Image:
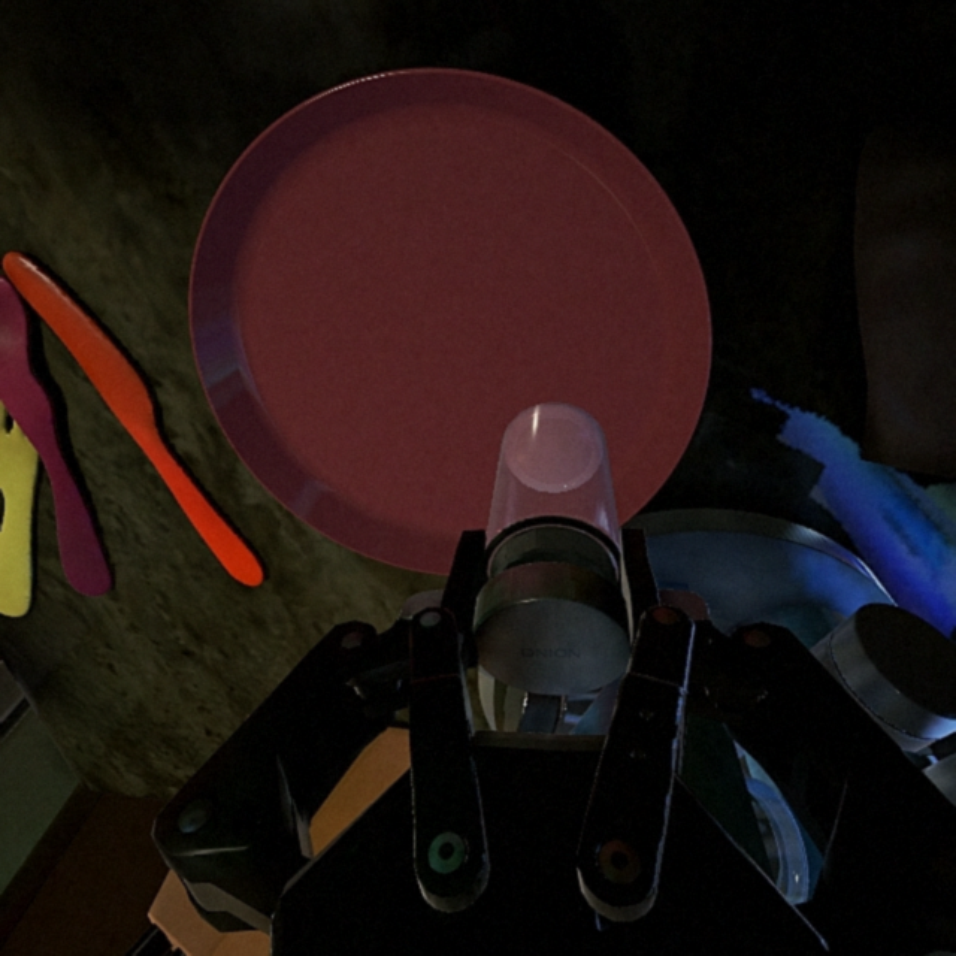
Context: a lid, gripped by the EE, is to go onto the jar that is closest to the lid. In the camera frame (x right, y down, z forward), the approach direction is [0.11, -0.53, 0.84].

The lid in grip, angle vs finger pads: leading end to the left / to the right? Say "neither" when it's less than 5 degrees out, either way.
neither

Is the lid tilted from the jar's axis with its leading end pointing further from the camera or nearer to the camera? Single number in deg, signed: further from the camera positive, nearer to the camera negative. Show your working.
If it were straight, the lid would be seen about 45° from end-on
It's seen about 51° from end-on
Its tail end leans 51 - 45 = 6° further from the camera, so its leading end points nearer to the camera
Answer: -6

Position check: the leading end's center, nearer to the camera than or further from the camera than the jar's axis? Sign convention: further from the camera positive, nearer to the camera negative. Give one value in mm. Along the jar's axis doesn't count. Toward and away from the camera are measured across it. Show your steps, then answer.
Leading end at (550, 614), jar at (551, 598)
Gap along the axis ≈ 3.2 mm
Pushed straight on, it lands at (550, 606)
Its miss has a component of 7.9 px further from the camera
Scale that way ≈ 2.55 px/mm
Offset = 7.9 / 2.55 = 3.1 mm
Answer: +3.1

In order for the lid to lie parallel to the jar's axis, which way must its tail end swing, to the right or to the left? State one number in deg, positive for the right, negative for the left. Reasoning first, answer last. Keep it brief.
Leading end at (550, 614)
10 mm back along its center line: (550, 643)
If it were straight, that would be at (550, 640)
The difference has a component of 0.4 px to the left
At about 3.71 px/mm, that's 0.4 / 3.71 = 0.1 mm
Its tail end leans asin(0.1 / 10) = 1° that way, so its leading end points to the right
Answer: +1

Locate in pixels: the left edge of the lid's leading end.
(475, 610)

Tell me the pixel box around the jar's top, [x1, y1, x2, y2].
[487, 548, 618, 643]

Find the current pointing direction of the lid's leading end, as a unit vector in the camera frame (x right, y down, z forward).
[0.11, -0.62, 0.77]

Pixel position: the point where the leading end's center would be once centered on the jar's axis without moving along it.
(551, 606)
